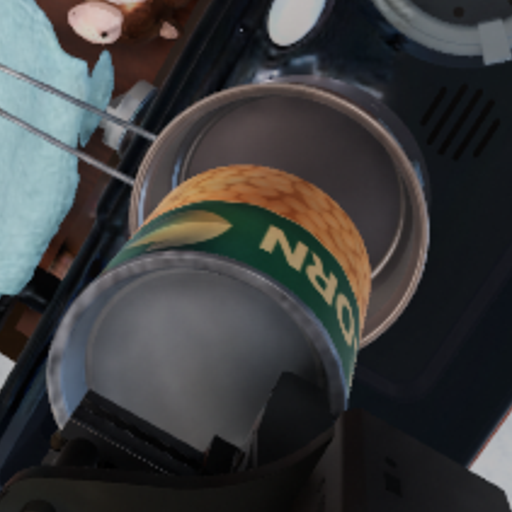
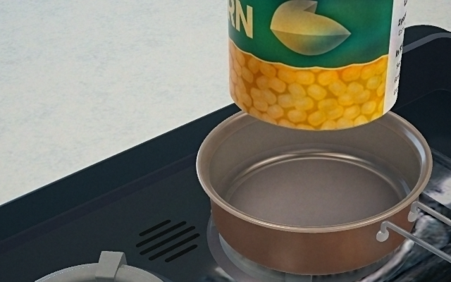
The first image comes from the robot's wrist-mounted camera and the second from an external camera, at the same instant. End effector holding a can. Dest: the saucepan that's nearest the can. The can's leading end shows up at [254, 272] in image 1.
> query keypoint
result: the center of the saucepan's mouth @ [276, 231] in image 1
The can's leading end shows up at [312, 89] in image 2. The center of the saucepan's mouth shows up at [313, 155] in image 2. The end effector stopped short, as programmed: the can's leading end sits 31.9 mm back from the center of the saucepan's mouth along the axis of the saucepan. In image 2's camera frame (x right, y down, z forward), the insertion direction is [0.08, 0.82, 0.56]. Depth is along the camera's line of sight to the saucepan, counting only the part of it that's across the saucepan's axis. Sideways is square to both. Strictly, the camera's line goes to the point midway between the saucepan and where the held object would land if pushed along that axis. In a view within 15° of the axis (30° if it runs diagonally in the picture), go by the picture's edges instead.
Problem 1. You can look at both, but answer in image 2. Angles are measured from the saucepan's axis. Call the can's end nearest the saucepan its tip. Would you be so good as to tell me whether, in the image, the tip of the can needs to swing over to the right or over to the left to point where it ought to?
It needs to swing 3° over to the right.

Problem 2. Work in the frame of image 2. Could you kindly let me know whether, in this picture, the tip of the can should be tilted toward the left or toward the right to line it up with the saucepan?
The tip should be tilted toward the right.

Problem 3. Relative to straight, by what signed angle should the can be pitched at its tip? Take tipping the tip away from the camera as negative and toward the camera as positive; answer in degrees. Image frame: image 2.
-3°

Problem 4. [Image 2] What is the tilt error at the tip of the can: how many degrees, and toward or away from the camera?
3° toward the camera
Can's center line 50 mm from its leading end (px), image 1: [200, 381]
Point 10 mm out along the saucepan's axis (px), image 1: [271, 243]
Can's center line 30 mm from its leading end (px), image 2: [315, 18]
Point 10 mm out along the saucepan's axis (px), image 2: [312, 135]
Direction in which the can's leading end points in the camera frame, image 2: [0.01, 0.86, 0.51]
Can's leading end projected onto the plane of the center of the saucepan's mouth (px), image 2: [314, 155]
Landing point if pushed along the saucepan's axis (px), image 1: [275, 231]

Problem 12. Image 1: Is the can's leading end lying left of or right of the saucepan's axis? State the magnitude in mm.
Left, 0.3 mm

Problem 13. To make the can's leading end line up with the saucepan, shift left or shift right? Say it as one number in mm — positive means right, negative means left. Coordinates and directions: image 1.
+0.3
